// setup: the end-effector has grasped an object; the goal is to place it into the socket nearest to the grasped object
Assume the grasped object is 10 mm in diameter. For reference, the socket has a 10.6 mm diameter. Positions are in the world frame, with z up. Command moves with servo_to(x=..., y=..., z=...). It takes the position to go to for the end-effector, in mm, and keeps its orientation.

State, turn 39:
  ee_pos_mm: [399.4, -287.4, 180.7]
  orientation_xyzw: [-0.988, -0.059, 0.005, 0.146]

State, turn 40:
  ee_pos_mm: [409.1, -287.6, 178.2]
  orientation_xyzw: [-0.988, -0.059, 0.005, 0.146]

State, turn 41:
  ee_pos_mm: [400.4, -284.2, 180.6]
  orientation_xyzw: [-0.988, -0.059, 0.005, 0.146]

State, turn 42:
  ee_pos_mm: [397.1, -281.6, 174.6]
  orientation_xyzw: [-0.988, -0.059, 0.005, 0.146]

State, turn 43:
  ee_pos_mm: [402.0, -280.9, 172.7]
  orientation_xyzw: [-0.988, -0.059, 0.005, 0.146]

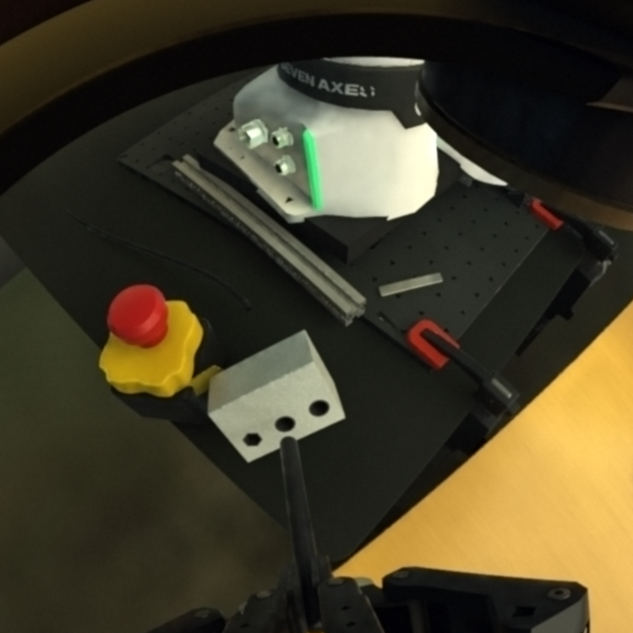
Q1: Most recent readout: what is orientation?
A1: [-0.988, -0.059, 0.005, 0.146]
